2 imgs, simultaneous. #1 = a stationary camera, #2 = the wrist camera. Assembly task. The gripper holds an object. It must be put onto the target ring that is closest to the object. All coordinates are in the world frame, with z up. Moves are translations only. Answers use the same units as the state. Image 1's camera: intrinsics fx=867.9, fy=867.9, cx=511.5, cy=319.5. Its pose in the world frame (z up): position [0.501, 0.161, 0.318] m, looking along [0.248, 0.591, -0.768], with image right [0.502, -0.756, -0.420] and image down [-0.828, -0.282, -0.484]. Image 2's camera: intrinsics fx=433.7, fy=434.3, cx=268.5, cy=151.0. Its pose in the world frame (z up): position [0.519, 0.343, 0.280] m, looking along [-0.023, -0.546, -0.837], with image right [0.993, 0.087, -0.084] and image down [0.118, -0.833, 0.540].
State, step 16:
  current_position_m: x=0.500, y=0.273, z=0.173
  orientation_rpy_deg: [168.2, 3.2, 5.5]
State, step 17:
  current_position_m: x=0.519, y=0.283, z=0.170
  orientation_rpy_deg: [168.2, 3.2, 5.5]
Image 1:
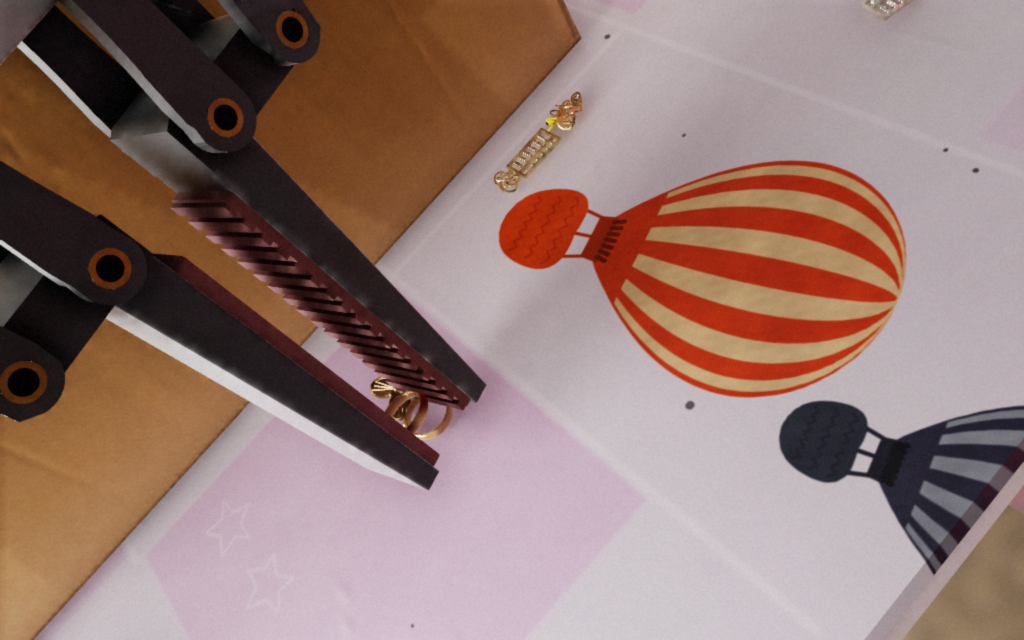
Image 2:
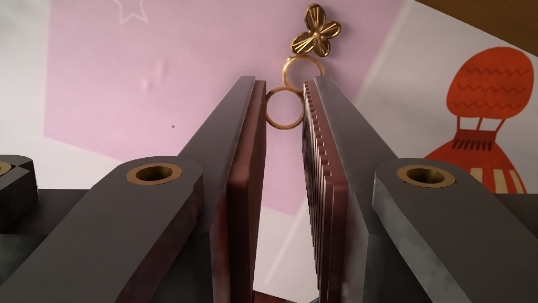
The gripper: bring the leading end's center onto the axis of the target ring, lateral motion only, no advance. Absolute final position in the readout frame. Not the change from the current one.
x=0.523, y=0.288, z=0.170
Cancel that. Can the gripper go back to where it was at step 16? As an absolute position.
x=0.500, y=0.273, z=0.173
